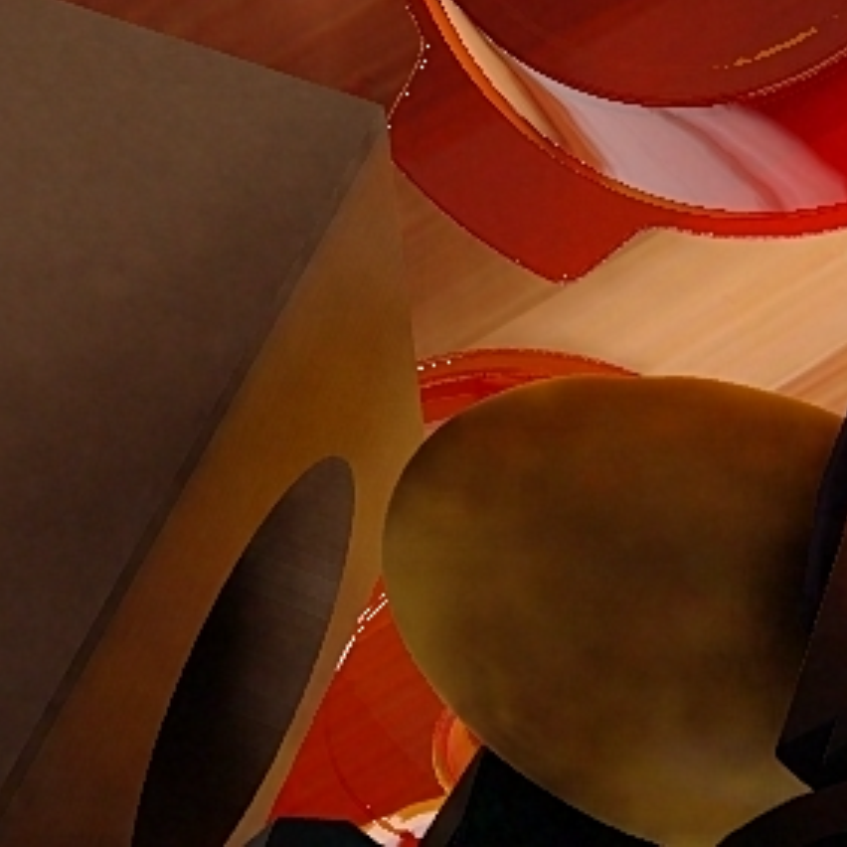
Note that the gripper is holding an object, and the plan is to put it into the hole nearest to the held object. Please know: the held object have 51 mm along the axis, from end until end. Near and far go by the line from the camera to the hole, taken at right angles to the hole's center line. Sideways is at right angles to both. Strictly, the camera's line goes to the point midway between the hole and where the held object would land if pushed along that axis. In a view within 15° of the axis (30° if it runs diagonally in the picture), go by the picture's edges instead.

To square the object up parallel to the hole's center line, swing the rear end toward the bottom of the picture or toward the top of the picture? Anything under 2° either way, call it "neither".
neither
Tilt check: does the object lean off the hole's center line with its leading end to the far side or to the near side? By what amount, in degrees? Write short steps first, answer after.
If it were straight, the object would be seen about 77° from end-on
It's seen about 75° from end-on
Its rear end leans 77 - 75 = 2° to the near side, so its leading end points to the far side
Answer: far side, 2°
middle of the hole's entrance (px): (253, 678)
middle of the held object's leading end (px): (397, 497)
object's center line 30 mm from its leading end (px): (771, 629)
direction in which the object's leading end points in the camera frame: [-0.94, -0.27, 0.22]
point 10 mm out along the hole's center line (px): (374, 727)
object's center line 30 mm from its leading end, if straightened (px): (769, 636)
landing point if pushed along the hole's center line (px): (333, 474)
